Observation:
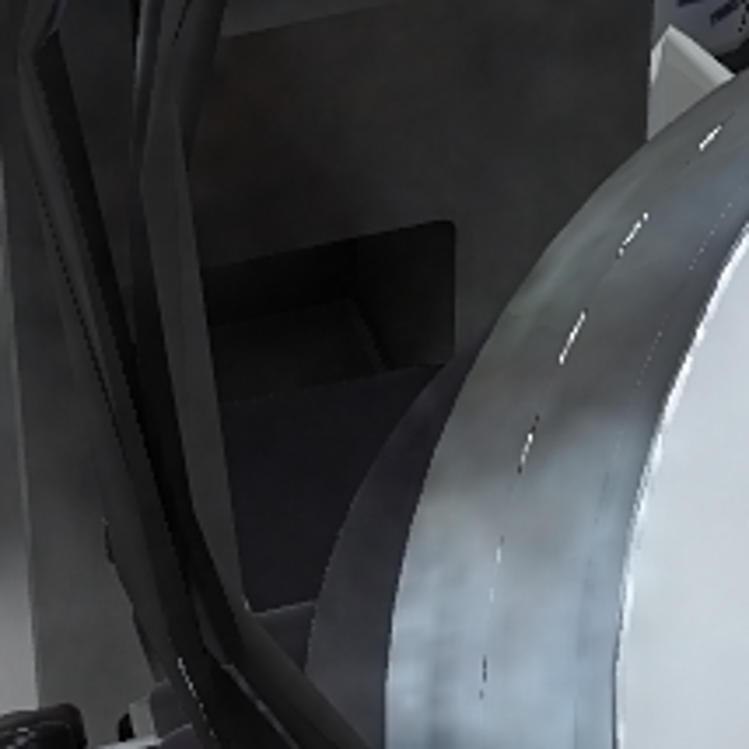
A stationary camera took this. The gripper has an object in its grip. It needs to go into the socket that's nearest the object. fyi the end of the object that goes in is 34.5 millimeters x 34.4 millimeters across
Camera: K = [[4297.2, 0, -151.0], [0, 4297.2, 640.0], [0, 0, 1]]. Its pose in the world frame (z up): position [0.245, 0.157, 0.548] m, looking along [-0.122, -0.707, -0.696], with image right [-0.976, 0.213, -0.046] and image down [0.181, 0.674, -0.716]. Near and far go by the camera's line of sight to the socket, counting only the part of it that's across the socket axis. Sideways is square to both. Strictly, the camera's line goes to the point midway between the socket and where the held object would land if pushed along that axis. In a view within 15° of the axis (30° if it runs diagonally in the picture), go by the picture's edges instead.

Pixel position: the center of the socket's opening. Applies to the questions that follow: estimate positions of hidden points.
(277, 396)
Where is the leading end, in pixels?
(298, 487)
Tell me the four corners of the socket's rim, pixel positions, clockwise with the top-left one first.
(90, 292), (456, 216), (452, 493), (107, 567)
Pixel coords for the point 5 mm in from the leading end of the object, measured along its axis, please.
(314, 525)
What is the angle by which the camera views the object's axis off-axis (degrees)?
55
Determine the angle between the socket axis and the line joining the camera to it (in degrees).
44
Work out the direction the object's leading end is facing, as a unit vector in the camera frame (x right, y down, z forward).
[-0.25, -0.78, 0.58]
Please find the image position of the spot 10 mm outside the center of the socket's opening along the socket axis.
(305, 460)
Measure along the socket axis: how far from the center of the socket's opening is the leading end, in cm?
0.61 cm
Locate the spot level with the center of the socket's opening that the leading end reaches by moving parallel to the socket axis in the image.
(281, 449)
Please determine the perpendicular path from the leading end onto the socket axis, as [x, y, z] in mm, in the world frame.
[0.6, 0.0, 7.3]
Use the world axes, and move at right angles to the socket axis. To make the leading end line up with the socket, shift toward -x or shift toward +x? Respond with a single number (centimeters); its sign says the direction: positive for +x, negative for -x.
0.06
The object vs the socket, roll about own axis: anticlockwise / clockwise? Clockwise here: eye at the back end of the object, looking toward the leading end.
clockwise
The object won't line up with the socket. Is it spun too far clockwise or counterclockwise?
It's spun 3° too far clockwise.
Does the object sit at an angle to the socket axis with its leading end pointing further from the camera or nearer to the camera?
nearer
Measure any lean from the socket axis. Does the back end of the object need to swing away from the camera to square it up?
No
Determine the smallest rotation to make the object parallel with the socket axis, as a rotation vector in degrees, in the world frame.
[10, 0, -2]
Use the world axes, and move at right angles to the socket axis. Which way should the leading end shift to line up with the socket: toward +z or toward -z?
+z
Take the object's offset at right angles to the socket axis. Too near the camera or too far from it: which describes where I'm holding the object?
Too far from it.
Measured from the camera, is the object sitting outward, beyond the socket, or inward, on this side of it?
Outward
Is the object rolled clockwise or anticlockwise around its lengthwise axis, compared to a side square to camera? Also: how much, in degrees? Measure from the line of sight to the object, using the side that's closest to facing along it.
19° clockwise
